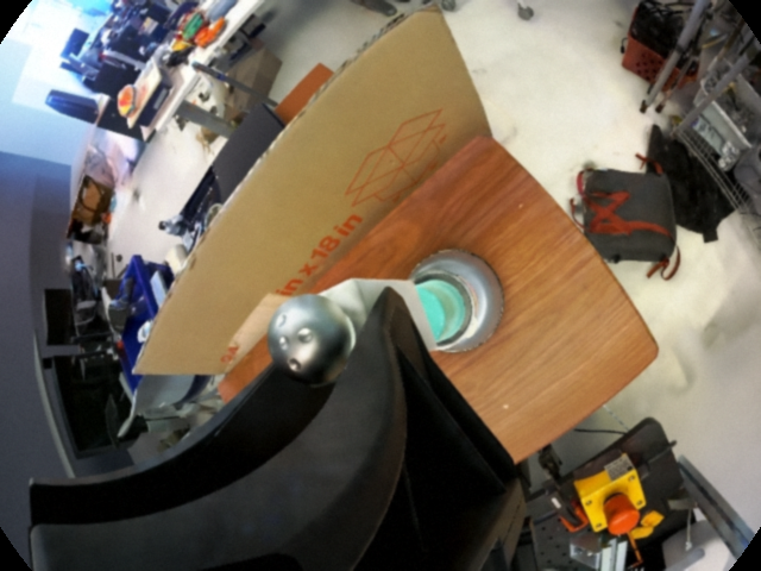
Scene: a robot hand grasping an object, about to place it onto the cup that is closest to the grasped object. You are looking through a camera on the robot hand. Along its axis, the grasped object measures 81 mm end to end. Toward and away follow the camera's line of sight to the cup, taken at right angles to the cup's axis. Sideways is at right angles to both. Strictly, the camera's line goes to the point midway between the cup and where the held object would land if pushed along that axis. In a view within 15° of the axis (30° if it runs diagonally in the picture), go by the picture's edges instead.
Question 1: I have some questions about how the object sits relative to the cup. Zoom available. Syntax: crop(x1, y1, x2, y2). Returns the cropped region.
crop(240, 210, 480, 450)
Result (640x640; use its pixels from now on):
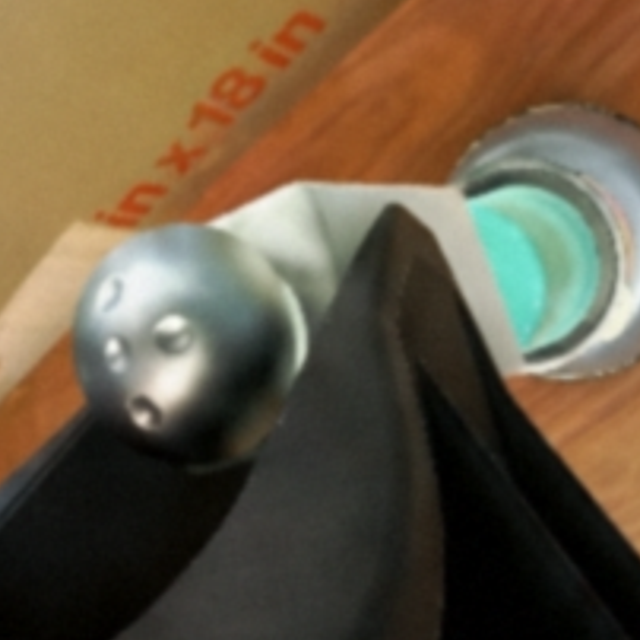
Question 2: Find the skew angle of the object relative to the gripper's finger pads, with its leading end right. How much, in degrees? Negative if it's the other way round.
0
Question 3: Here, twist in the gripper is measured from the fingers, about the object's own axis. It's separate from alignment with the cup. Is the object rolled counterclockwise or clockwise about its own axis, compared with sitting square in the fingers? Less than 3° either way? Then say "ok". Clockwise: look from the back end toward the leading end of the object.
ok
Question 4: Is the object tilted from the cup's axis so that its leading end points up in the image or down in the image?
Down
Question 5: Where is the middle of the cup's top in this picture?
[460, 289]
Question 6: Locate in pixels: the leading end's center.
[408, 309]
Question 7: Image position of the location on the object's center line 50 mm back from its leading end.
[273, 331]
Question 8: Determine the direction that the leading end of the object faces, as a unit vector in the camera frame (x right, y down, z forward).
[0.39, 0.06, 0.92]
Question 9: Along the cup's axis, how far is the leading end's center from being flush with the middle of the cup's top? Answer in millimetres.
Unclear from this far: roughly 29 to 49 mm. A closer look would settle it.
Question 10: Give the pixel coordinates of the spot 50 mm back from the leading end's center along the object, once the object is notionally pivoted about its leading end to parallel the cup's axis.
[281, 354]
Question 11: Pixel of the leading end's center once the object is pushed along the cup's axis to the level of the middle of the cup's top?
[460, 290]
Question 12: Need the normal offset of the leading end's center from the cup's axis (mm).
0.2 mm
